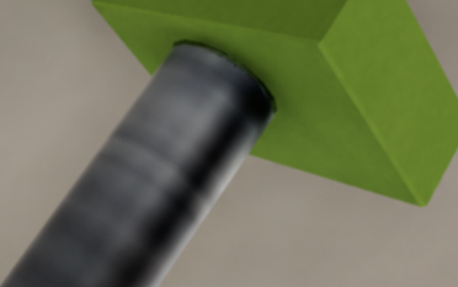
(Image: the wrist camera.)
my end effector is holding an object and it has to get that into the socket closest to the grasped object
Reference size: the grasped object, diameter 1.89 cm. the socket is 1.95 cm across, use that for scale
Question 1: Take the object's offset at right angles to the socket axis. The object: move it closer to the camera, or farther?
Farther
